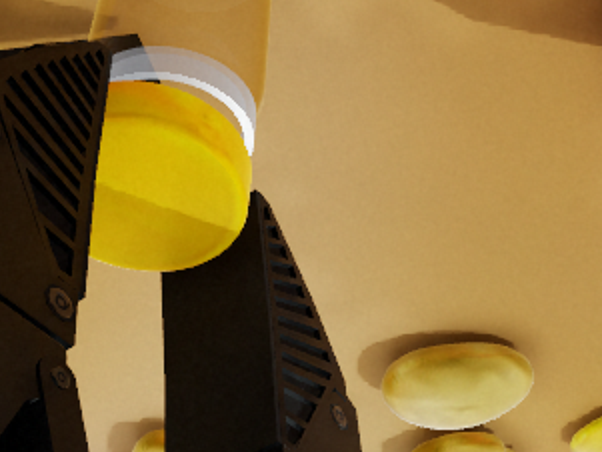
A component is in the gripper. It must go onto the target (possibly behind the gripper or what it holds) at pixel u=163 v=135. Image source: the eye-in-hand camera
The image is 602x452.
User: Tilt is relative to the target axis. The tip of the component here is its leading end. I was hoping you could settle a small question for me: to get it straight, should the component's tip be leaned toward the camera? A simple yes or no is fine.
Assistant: Yes

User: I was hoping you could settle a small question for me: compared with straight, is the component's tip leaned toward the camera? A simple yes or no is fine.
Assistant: No

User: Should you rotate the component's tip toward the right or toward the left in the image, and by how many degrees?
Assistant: Toward the left, 2.2°

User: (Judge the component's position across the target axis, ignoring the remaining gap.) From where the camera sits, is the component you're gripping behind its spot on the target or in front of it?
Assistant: In front

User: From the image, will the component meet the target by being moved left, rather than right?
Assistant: No

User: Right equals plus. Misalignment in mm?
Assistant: -3.1 mm
